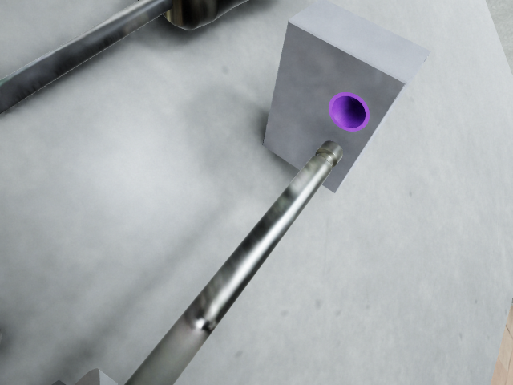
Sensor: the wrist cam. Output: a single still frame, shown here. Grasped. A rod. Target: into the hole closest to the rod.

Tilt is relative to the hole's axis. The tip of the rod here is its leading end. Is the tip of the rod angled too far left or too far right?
Too far left
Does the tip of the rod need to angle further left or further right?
Further right
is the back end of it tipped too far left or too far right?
right
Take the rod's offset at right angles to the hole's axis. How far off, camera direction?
9.0 mm too far from the camera.
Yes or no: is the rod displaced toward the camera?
No
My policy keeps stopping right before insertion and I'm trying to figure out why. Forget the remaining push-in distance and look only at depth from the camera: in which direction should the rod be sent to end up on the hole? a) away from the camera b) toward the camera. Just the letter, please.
b
